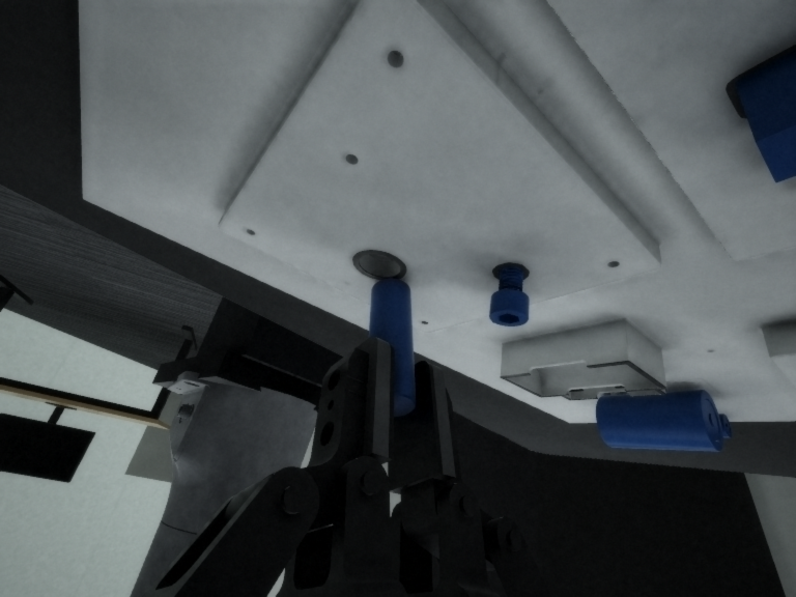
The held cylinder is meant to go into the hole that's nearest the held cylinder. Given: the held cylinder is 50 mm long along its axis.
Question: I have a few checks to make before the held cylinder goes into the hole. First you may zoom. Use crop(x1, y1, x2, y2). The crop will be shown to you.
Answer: crop(310, 250, 460, 400)
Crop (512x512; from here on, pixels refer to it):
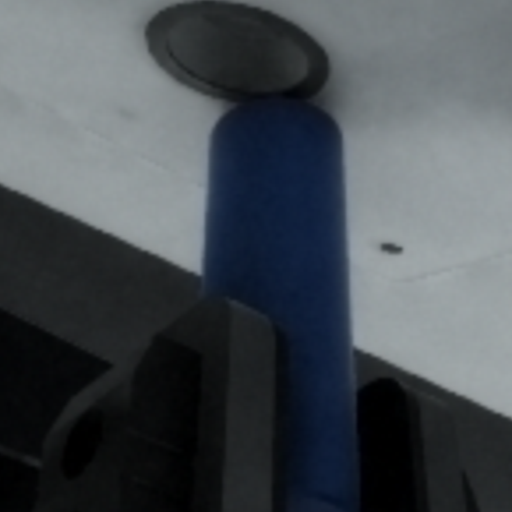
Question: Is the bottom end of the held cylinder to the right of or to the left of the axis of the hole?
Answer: right
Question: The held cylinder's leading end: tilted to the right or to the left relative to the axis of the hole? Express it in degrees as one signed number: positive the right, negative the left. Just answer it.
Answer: -9
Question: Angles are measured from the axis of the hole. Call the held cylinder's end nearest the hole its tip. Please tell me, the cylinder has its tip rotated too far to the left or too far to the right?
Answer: Too far to the left.
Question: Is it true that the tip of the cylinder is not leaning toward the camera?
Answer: Yes
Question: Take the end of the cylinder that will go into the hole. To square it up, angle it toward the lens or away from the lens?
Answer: Toward the lens
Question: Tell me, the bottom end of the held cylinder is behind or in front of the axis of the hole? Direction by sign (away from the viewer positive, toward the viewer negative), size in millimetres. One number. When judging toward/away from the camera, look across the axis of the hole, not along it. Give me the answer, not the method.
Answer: 8.3
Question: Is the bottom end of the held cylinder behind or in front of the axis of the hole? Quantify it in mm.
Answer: 8.3 mm behind
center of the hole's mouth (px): (237, 56)
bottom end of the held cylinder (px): (276, 141)
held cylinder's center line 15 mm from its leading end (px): (277, 238)
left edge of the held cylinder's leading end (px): (209, 133)
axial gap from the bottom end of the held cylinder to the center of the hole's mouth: 5.2 mm
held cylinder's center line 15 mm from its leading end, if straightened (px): (251, 255)
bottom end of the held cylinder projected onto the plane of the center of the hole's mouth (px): (284, 104)
